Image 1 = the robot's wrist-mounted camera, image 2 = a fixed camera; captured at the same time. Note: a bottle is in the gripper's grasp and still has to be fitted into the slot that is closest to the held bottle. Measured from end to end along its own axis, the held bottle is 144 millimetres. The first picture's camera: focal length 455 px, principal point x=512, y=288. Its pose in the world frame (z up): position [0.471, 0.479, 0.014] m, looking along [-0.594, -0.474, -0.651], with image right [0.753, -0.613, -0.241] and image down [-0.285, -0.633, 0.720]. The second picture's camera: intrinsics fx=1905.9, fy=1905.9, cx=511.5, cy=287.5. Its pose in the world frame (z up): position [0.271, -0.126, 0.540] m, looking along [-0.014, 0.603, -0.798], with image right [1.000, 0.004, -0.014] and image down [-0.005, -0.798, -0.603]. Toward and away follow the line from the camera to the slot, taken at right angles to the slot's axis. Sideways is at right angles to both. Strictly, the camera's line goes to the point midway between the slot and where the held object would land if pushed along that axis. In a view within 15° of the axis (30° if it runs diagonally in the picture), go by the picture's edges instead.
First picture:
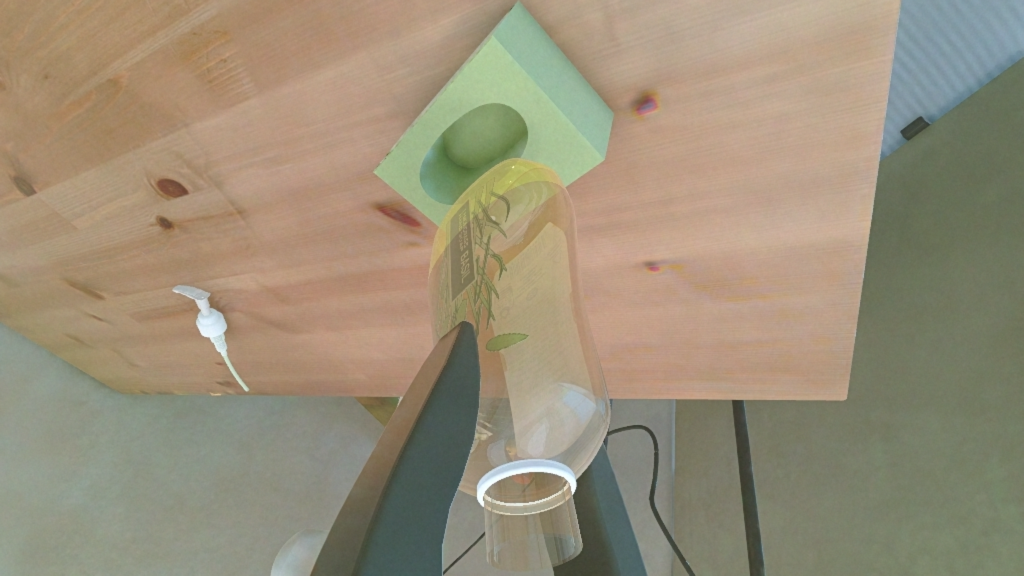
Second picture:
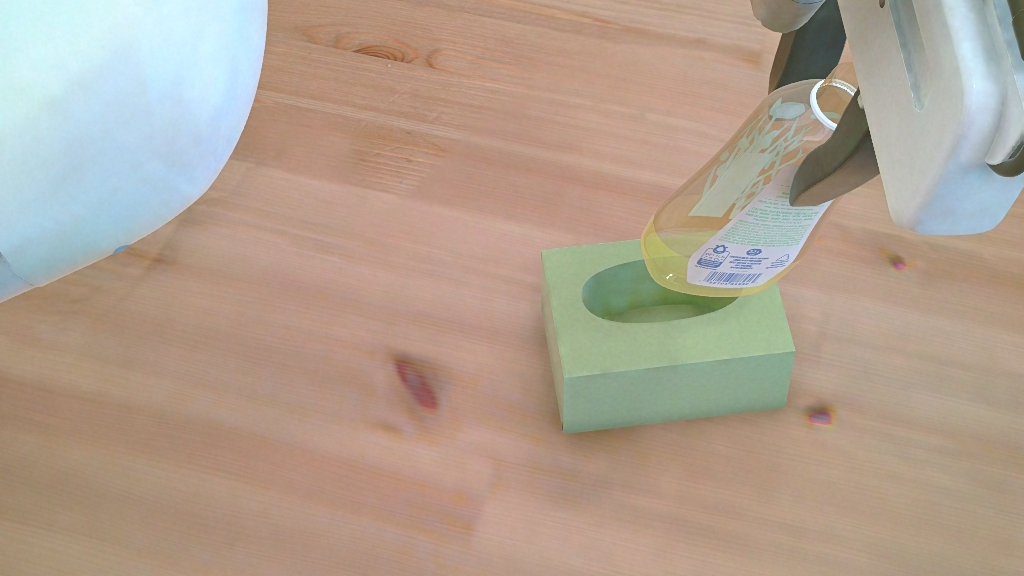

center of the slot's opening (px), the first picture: x=469, y=159
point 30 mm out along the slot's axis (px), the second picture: x=665, y=249
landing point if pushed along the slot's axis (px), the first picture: x=512, y=168
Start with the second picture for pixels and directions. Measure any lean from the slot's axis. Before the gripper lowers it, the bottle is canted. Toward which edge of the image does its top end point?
Right
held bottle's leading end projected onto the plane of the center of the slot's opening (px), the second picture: x=700, y=315
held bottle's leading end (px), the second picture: x=706, y=263
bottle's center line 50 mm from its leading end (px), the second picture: x=753, y=206
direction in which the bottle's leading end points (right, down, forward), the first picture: [-0.09, -0.65, 0.76]
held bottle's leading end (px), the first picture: x=492, y=215
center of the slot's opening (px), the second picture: x=662, y=288
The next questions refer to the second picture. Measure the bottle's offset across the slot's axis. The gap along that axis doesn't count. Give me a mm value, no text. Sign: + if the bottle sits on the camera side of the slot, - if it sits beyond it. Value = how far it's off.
13.7
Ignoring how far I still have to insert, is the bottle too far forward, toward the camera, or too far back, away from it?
It's too far forward.
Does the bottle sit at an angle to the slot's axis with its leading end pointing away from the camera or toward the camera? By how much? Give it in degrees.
away, 3.9 deg
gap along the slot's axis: 40.4 mm
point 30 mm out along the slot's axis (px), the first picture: x=451, y=192
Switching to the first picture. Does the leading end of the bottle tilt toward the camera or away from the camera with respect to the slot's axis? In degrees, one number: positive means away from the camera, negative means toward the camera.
+15.2
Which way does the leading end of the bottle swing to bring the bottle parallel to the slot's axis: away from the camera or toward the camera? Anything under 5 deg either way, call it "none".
toward
